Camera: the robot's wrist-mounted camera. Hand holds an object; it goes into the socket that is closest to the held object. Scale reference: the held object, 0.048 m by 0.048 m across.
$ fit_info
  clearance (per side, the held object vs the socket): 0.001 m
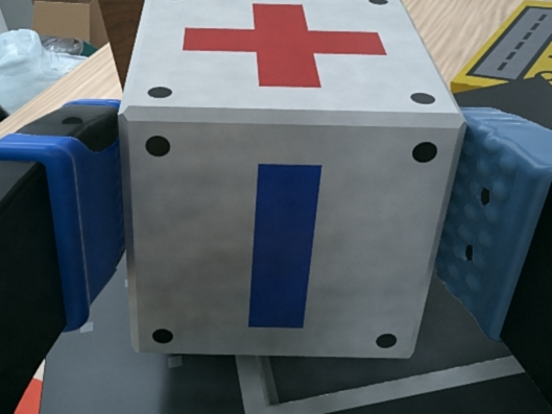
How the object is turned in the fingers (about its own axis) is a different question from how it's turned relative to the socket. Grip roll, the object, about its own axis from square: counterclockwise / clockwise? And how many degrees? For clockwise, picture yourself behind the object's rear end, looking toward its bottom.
1 deg counterclockwise
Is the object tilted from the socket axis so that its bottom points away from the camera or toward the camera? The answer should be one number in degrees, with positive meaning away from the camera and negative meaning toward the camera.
1
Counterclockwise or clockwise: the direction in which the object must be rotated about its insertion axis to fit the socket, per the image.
counterclockwise
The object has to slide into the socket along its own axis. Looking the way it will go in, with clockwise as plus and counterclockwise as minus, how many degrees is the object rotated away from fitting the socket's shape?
+7°
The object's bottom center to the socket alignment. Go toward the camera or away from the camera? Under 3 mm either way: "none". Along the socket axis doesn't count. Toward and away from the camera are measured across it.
none
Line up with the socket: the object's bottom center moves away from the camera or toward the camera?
toward
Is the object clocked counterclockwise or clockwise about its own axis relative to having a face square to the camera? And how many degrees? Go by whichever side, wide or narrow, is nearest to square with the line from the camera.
5 deg counterclockwise
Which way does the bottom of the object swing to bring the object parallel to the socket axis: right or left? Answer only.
right
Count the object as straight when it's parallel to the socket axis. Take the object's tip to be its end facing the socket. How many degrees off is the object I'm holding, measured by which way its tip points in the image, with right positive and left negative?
-11°
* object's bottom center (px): [266, 267]
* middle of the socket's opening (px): [372, 278]
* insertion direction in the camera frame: [0.17, 0.84, 0.52]
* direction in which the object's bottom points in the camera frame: [-0.02, 0.84, 0.55]
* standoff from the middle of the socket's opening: 0.5 cm
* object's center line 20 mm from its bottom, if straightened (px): [250, 183]
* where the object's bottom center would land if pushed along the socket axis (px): [269, 286]
